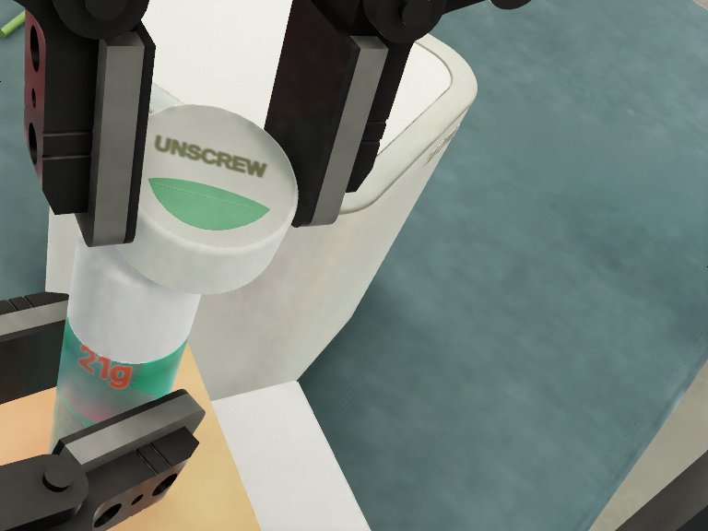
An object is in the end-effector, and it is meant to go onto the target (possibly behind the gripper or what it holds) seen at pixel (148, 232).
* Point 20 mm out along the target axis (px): (165, 152)
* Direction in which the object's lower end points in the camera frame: [-0.37, 0.50, 0.78]
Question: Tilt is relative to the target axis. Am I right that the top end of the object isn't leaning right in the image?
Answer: No
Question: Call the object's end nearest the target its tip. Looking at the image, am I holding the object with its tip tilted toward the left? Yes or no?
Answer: Yes
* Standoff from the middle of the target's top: 0.50 cm
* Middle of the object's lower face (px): (193, 218)
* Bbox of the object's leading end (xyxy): [104, 147, 277, 295]
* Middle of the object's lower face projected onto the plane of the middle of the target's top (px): (189, 236)
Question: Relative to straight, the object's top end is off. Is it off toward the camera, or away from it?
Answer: toward
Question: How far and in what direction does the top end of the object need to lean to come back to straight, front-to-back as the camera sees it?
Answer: 9° away from the camera
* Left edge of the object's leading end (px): (106, 193)
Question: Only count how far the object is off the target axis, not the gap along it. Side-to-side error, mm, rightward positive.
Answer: 7.2 mm
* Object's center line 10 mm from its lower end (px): (207, 186)
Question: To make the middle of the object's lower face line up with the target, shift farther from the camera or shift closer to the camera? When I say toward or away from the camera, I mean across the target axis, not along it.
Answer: Closer
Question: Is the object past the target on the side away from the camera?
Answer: Yes
